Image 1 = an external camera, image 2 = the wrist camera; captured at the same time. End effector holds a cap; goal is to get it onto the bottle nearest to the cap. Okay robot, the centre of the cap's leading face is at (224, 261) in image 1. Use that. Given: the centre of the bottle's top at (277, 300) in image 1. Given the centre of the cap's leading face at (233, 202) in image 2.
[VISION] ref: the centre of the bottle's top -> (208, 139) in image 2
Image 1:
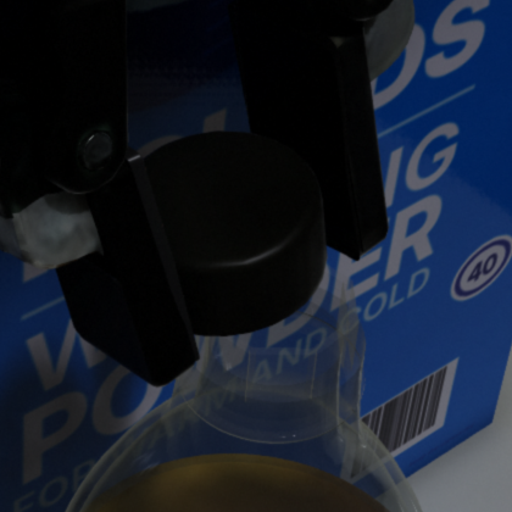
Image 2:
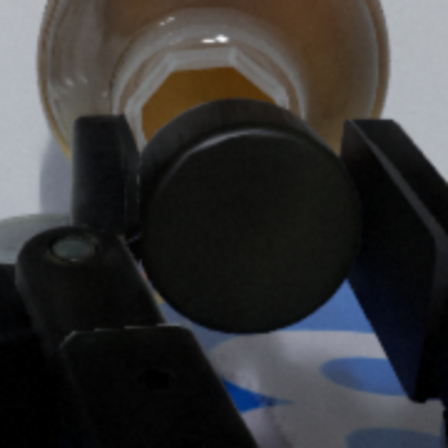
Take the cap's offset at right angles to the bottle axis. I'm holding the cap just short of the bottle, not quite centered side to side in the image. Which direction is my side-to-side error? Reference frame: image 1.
Leftward.
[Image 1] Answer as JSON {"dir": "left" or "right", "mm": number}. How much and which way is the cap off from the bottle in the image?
{"dir": "left", "mm": 8.3}
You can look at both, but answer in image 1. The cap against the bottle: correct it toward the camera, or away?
toward the camera
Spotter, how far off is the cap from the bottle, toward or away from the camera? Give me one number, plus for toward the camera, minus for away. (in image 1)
-3.0 mm
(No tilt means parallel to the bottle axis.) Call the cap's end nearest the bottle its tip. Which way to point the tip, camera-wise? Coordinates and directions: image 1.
Toward the camera.
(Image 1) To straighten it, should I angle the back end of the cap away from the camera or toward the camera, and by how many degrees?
Away from the camera, 5.6 degrees
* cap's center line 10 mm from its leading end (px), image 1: (218, 211)
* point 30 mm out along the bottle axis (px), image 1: (297, 132)
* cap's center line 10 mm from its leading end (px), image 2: (246, 225)
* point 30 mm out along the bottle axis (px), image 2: (206, 193)
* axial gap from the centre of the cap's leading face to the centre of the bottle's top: 3.7 mm
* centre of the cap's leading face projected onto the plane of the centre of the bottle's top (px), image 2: (232, 195)
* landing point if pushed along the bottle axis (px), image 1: (222, 280)
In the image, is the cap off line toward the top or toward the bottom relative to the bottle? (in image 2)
Toward the bottom
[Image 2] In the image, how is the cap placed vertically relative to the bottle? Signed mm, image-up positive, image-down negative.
-8.0 mm
